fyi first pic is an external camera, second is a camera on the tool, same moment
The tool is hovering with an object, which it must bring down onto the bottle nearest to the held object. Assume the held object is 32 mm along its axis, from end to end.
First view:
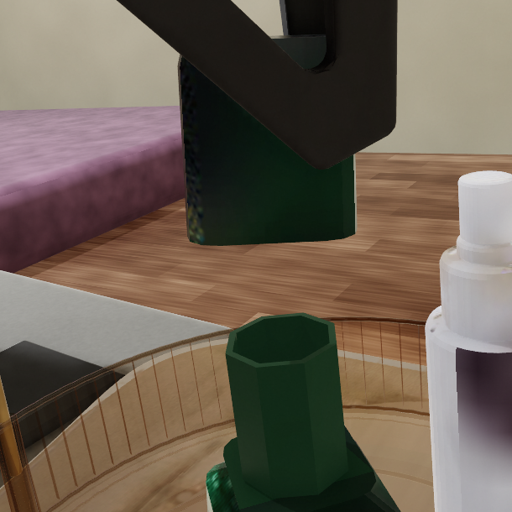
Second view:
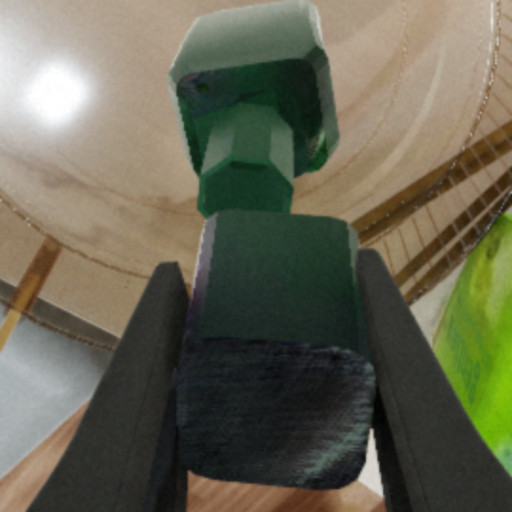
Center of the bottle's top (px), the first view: (281, 337)
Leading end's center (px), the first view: (271, 217)
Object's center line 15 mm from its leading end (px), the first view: (268, 136)
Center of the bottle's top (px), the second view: (244, 198)
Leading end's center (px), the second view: (277, 278)
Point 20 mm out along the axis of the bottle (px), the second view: (239, 252)
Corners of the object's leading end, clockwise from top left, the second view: (202, 206), (363, 219), (347, 347), (197, 334)
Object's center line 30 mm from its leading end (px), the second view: (273, 404)
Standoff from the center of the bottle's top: 28.2 mm
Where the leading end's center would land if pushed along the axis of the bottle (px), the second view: (278, 197)
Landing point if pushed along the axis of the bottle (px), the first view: (287, 356)
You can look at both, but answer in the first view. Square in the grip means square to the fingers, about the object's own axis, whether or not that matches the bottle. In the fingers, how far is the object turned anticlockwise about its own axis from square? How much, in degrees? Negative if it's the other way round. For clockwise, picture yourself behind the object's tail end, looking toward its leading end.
-9
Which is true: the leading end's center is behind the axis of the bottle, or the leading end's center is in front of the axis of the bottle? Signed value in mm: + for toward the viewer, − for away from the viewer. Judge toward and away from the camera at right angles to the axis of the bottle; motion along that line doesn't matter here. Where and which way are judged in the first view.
8.0
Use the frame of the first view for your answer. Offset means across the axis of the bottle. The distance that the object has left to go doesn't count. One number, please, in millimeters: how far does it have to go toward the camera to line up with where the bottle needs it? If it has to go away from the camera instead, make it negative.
-8.0 mm
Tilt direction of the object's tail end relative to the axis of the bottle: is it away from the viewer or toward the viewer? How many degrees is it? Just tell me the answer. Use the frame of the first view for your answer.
Away, 1°
